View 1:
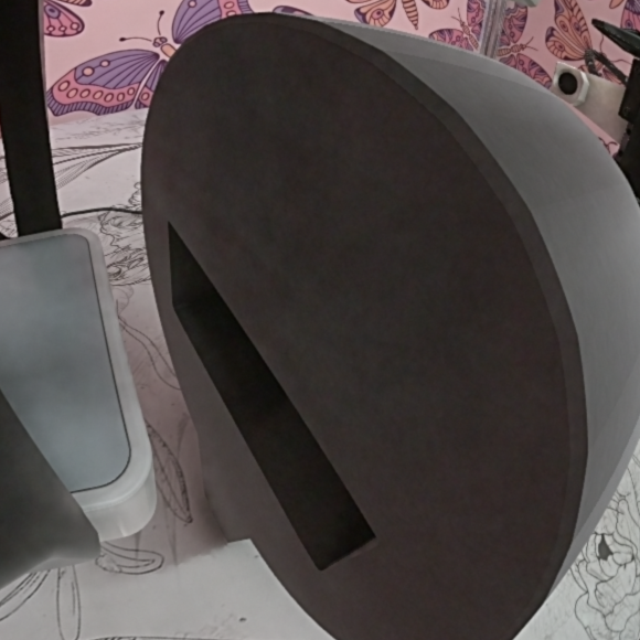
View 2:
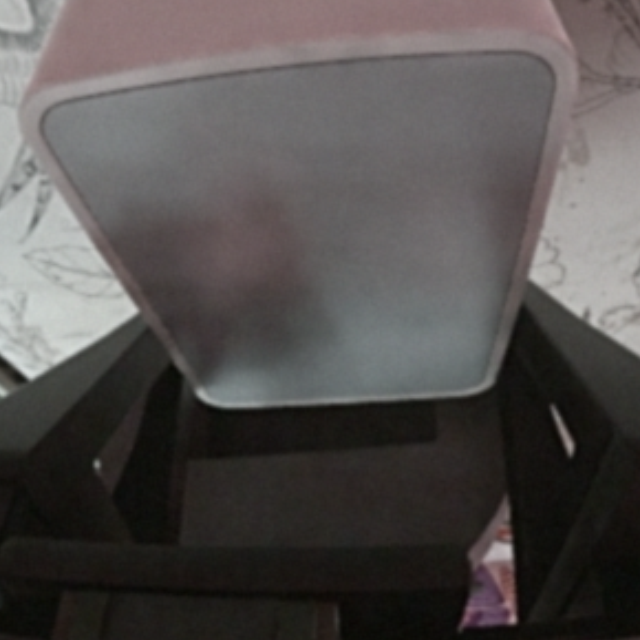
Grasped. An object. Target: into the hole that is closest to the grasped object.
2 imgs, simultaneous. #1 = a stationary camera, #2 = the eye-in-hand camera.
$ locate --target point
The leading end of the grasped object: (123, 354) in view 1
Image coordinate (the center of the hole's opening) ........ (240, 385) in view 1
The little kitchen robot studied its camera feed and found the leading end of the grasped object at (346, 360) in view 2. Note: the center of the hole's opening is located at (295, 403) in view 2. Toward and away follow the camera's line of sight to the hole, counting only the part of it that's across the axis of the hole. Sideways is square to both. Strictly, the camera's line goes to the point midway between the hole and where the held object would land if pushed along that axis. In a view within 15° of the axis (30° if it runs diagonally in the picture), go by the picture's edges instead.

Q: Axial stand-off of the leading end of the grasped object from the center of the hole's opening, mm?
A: 17.6 mm
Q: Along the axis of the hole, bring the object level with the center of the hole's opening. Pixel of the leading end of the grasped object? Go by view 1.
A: (203, 329)
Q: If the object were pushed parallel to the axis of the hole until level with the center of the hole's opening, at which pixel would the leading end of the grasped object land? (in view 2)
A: (358, 391)
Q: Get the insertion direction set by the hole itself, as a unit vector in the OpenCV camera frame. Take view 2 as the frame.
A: [0.27, 0.48, 0.84]
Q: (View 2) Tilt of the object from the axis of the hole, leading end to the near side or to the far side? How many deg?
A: 5° to the far side
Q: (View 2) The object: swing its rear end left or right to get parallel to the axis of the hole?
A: Left
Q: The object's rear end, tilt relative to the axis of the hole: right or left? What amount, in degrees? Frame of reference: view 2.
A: 4° right
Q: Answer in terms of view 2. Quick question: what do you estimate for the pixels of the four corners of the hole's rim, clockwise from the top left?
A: (174, 369), (428, 342), (437, 441), (165, 461)
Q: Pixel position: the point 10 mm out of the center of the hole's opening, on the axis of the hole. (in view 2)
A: (286, 387)
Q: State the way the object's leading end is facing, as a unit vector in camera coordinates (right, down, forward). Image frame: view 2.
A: [0.17, 0.44, 0.88]
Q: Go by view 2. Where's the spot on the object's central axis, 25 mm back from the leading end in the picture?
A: (337, 308)
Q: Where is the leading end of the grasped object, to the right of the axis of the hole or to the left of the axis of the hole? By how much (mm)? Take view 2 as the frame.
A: 16.1 mm right
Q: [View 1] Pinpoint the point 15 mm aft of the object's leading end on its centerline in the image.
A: (51, 368)
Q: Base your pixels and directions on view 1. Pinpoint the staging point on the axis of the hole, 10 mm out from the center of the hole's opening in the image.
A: (190, 404)
